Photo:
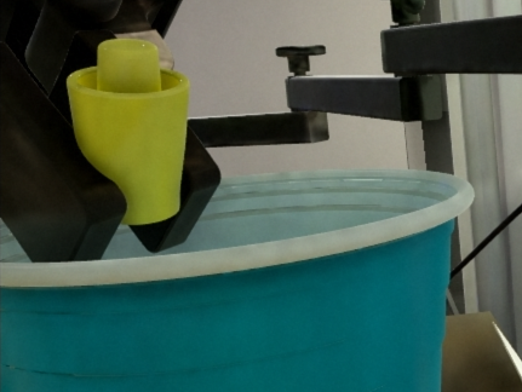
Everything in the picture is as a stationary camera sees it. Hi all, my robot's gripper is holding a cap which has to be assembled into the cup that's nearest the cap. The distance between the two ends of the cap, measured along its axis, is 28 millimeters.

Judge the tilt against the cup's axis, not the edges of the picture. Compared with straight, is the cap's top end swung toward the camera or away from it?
The top end is swung toward the camera.
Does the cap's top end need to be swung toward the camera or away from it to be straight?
The top end needs to be swung away from the camera.
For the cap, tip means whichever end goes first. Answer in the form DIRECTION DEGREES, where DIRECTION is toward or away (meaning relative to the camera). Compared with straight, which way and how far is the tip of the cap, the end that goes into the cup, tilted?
away 15
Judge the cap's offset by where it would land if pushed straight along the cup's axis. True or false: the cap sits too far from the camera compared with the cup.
False
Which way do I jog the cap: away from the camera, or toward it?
away
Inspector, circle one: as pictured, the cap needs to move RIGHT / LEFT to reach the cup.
Right
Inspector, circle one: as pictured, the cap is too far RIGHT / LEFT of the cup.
Left
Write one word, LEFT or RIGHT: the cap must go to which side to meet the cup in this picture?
RIGHT
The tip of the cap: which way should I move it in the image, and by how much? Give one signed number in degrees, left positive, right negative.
-6°
